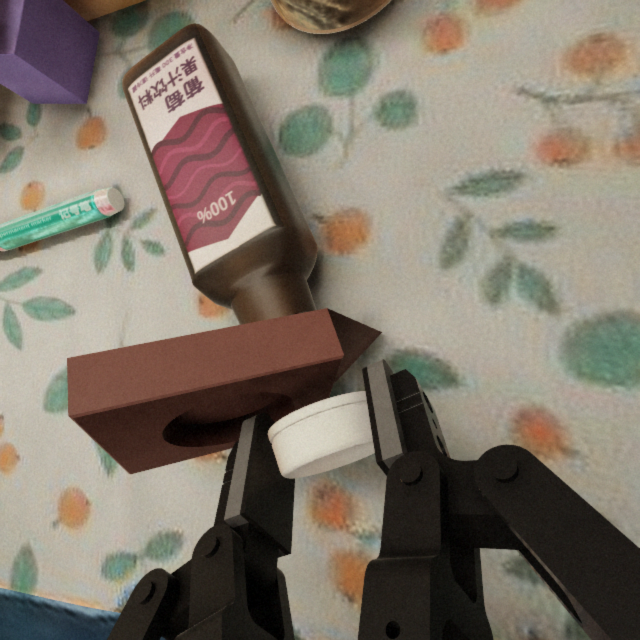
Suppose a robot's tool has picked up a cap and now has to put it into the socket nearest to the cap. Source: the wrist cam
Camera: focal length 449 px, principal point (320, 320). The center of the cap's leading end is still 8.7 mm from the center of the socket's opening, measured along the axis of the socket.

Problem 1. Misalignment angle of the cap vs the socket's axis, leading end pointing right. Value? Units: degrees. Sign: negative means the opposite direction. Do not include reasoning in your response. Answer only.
-1

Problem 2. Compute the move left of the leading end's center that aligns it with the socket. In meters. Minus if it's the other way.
0.0294

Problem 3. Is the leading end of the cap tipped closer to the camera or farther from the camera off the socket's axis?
closer

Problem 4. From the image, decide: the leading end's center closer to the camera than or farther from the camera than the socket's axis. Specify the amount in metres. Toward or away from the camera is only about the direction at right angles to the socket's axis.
closer, 0.0070 m

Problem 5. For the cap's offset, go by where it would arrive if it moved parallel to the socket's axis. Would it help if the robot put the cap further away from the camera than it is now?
Yes
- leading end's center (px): (325, 414)
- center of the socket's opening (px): (231, 421)
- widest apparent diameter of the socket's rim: 137 px
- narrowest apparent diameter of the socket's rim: 45 px
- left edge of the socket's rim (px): (165, 440)
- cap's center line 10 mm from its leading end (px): (335, 445)
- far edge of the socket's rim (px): (241, 439)
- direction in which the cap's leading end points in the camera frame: [-0.30, -0.86, 0.42]
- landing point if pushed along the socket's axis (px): (317, 389)
